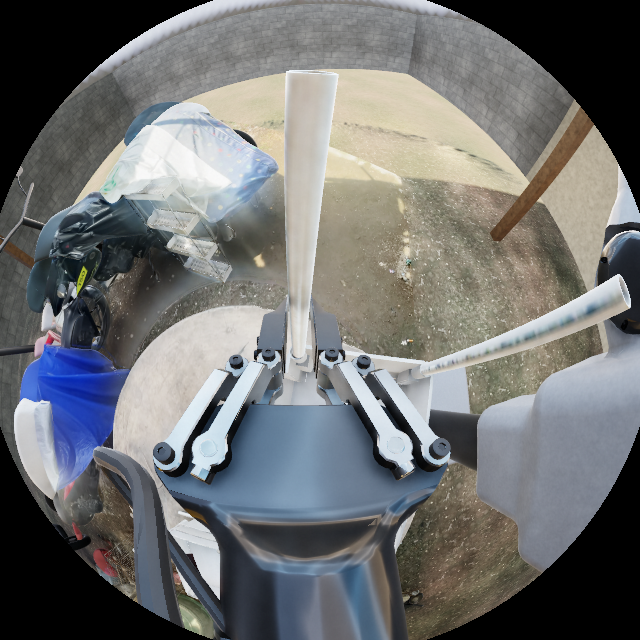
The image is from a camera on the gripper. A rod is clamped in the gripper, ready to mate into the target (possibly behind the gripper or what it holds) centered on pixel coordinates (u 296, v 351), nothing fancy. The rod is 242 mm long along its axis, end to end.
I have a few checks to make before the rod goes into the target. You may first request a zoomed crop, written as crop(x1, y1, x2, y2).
crop(260, 300, 360, 400)
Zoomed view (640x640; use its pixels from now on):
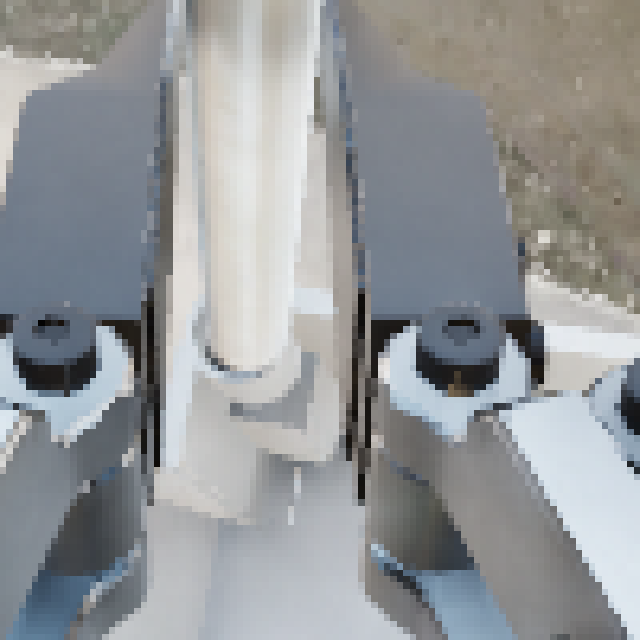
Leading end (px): (246, 331)
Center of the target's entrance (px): (234, 332)
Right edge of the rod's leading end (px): (287, 333)
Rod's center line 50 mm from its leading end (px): (247, 227)
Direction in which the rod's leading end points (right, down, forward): [-0.09, 0.42, 0.90]
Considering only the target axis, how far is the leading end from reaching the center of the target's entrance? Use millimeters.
Hard to tell from nearly end-on: probably 0 to 17 mm. A side view would help.
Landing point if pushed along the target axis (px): (249, 335)
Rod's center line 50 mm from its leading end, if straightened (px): (203, 272)
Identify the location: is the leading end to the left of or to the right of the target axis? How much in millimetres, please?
Right, 3 mm
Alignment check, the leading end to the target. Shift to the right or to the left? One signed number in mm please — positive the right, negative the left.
-3
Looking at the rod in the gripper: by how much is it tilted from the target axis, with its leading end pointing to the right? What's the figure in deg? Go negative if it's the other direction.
-7
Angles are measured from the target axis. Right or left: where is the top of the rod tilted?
right
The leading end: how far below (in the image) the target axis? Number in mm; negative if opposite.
0
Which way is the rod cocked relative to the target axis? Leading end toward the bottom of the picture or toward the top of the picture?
Down
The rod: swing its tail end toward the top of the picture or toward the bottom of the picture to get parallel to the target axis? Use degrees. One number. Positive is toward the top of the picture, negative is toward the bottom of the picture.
-8
